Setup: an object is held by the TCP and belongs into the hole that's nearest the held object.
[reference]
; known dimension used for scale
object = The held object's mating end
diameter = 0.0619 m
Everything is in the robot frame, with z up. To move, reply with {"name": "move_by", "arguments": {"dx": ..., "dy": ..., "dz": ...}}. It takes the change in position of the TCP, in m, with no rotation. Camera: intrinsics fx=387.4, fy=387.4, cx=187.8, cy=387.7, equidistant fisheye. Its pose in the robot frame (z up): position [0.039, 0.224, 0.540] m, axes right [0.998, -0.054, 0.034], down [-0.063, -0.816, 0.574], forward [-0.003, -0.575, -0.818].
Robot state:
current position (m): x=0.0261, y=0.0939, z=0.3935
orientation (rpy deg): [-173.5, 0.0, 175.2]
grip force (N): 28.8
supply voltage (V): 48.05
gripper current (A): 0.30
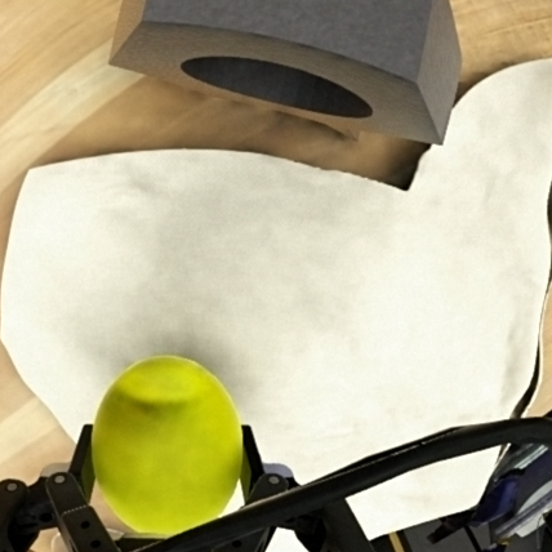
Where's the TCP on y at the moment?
0.0939 m
